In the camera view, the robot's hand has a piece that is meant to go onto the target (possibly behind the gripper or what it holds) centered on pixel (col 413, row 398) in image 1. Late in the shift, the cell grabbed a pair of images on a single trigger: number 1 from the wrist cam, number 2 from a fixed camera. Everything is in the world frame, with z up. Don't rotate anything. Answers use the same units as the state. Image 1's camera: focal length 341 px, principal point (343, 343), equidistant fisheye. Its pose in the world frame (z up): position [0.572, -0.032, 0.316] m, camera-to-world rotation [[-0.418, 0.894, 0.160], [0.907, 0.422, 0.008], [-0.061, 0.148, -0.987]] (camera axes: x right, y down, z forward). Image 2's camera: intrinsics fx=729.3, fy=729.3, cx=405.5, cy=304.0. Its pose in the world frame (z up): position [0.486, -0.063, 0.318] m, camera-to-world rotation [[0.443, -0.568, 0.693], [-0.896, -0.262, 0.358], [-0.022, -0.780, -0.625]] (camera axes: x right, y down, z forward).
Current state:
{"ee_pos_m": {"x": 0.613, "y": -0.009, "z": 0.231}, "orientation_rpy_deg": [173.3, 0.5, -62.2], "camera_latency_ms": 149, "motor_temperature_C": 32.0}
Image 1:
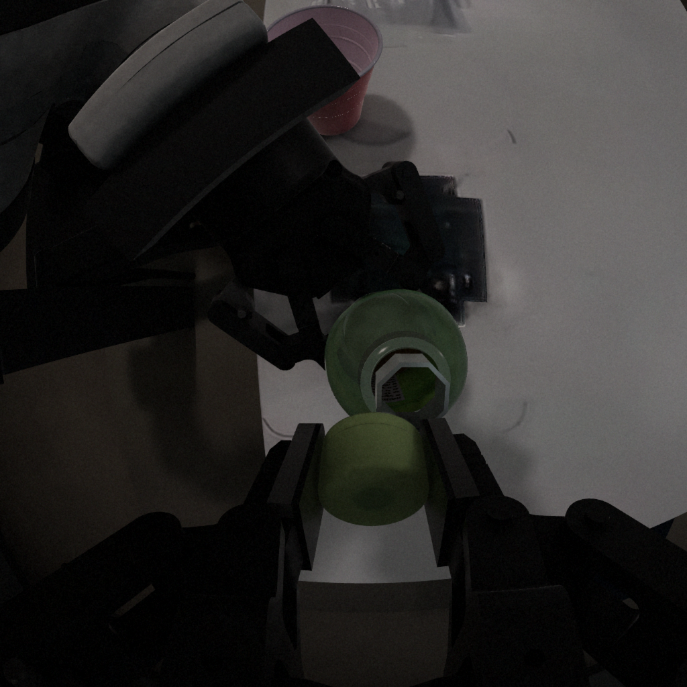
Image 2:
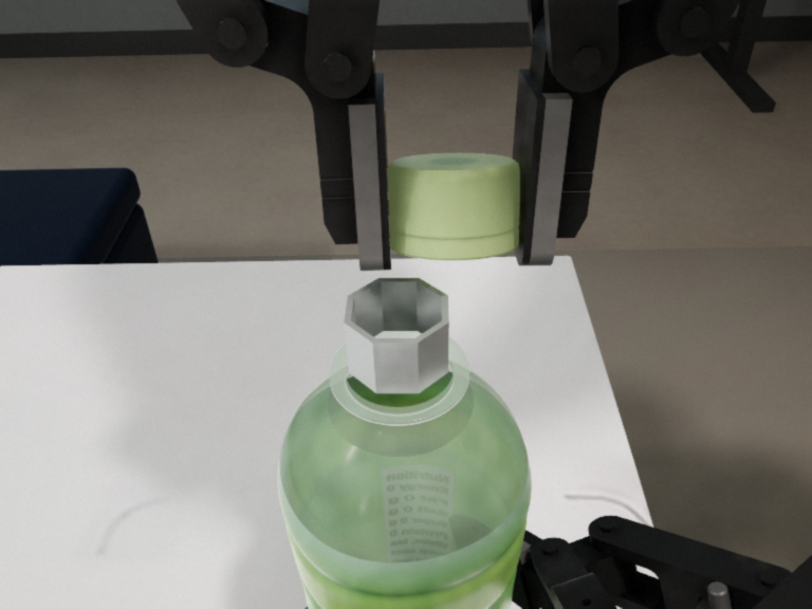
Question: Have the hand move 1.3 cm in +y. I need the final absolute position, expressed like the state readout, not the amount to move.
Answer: {"x": 0.613, "y": 0.004, "z": 0.231}
